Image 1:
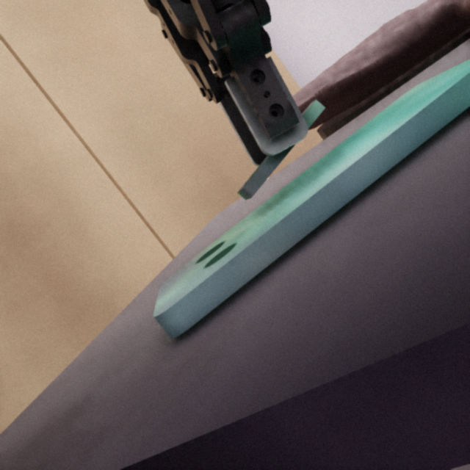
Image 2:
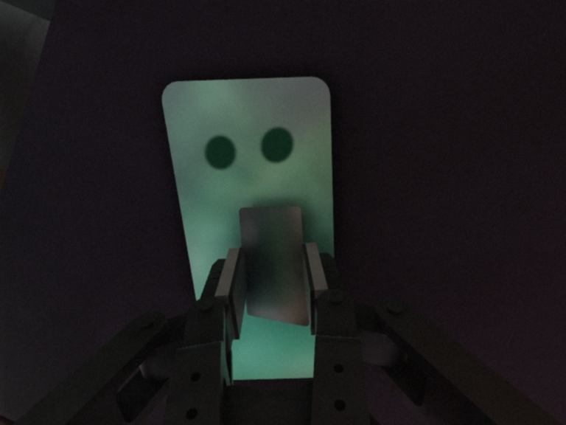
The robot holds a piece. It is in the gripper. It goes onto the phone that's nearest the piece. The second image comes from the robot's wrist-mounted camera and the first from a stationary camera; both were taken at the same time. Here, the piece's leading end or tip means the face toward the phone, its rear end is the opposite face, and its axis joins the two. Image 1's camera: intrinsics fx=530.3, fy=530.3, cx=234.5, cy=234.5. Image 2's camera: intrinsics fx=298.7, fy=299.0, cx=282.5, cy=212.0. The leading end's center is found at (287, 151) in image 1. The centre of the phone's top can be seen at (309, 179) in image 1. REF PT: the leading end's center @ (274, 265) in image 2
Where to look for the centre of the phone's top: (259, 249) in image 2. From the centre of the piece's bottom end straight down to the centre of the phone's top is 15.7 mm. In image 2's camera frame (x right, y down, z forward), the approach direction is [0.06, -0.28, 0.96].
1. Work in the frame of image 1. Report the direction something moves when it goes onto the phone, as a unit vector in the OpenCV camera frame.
[0.60, 0.79, 0.13]
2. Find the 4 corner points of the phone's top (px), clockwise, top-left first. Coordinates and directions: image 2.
(157, 83), (329, 67), (339, 378), (209, 380)
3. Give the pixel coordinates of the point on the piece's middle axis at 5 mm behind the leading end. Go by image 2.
(274, 267)
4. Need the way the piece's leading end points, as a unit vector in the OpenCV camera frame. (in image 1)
[0.77, 0.64, 0.08]
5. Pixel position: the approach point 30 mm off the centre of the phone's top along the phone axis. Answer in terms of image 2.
(250, 275)
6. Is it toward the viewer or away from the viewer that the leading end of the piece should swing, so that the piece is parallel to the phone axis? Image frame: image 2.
toward
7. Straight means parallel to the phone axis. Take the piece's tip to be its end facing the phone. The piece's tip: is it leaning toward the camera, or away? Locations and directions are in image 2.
away
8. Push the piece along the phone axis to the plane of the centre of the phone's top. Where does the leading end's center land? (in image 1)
(307, 178)
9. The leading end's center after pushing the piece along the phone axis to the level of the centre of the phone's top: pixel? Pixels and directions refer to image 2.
(277, 252)
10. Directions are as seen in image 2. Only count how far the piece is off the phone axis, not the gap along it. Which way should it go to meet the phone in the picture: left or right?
Left
